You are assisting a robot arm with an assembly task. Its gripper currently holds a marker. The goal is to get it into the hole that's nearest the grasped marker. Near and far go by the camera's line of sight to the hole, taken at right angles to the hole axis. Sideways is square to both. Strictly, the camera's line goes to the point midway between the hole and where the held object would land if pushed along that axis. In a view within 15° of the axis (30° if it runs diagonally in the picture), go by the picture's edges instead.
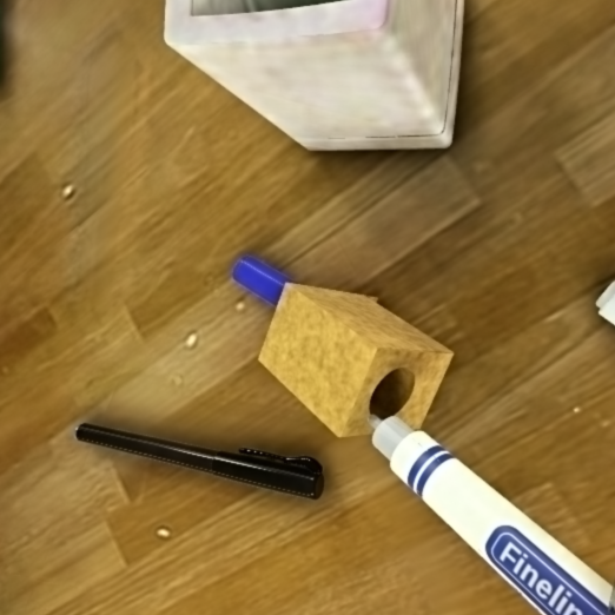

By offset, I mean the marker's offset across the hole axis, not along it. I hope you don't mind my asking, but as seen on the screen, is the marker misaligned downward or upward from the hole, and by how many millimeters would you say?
Downward, 10.0 mm
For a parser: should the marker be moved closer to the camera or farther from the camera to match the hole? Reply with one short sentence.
It should be moved farther from the camera.
